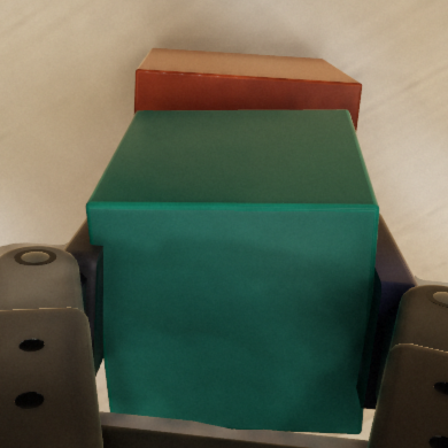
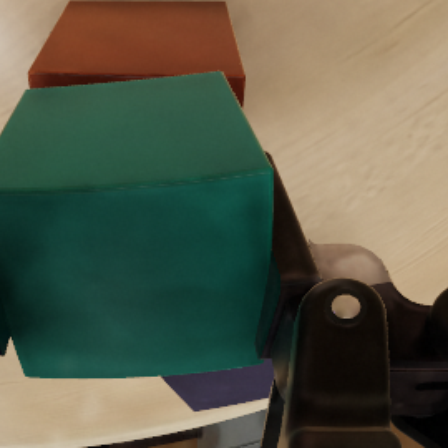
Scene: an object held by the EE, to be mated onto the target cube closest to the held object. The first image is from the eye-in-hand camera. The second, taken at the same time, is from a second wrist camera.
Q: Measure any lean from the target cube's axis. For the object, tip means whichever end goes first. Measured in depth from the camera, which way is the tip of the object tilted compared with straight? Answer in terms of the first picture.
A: Toward the camera
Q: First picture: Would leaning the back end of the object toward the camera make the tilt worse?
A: No
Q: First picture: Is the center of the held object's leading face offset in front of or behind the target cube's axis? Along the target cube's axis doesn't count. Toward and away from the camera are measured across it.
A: Behind
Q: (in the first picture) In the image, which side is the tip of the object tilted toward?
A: Right
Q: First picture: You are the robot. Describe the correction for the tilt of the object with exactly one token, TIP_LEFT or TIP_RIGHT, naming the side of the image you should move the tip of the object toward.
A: TIP_LEFT
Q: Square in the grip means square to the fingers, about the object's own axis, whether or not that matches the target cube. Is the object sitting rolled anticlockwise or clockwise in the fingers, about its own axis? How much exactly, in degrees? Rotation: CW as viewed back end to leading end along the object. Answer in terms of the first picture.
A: 5° anticlockwise
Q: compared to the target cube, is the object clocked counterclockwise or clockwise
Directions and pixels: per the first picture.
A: counterclockwise
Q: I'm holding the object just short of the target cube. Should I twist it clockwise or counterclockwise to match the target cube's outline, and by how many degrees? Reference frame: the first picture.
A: Clockwise, 5 degrees.
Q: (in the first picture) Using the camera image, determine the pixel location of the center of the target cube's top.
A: [240, 186]
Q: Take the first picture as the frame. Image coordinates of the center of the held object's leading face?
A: [242, 204]
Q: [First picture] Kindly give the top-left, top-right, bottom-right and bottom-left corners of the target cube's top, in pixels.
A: [134, 68], [364, 82], [337, 294], [126, 282]
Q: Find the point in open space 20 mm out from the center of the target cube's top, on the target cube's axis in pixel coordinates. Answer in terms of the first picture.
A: [246, 215]
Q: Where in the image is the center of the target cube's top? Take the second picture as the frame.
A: [136, 163]
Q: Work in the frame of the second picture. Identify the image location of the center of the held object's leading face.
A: [133, 168]
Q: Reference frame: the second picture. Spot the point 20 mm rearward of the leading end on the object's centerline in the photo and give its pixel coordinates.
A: [132, 215]
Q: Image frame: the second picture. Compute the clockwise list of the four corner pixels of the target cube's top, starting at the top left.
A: [25, 70], [247, 74], [229, 235], [46, 227]
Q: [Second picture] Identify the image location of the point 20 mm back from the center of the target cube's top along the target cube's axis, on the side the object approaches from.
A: [128, 219]
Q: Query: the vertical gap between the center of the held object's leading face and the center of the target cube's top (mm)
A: 5.1
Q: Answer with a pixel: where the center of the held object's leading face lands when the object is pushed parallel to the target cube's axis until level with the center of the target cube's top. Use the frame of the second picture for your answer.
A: [134, 155]
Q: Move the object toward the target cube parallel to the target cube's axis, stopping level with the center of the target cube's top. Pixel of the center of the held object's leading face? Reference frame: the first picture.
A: [240, 198]
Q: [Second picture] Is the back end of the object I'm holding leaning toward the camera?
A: Yes.
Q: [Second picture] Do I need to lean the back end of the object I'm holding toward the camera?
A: No.
